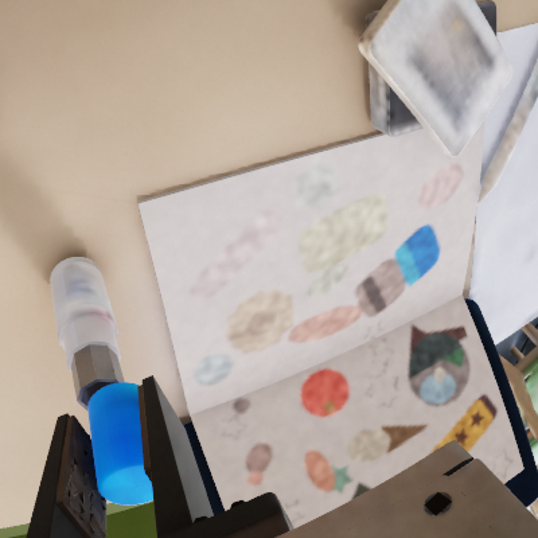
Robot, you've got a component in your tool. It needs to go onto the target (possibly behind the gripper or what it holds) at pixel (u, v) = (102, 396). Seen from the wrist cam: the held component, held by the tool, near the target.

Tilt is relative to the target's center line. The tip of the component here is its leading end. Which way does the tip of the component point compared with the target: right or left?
Right

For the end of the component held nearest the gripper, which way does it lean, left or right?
left

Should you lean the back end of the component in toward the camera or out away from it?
away

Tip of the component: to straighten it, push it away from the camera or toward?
Toward

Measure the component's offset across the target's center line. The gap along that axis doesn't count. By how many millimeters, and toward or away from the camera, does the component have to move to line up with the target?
2 mm toward the camera.

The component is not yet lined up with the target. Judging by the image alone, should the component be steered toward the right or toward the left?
Toward the left
